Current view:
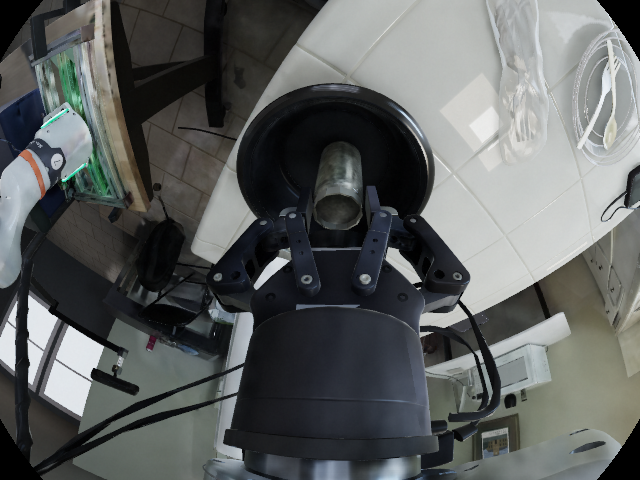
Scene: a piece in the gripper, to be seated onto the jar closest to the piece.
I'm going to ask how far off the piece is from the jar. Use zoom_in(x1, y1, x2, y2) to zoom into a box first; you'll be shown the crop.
zoom_in(280, 170, 390, 280)
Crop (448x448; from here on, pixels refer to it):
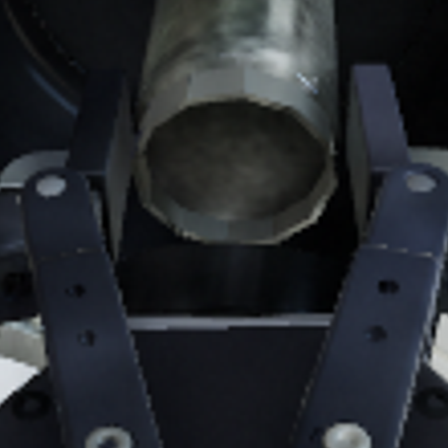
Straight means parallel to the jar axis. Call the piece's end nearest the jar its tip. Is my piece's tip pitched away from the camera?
No.
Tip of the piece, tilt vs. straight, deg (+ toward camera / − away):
26°
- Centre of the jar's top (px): (233, 175)
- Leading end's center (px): (237, 283)
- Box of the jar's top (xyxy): [131, 92, 336, 248]
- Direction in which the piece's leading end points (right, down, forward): [0.07, -0.96, 0.28]
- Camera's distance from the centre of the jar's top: 19.3 cm
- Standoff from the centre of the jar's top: 25.7 mm
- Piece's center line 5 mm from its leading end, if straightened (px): (236, 305)
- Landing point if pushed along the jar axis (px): (243, 184)
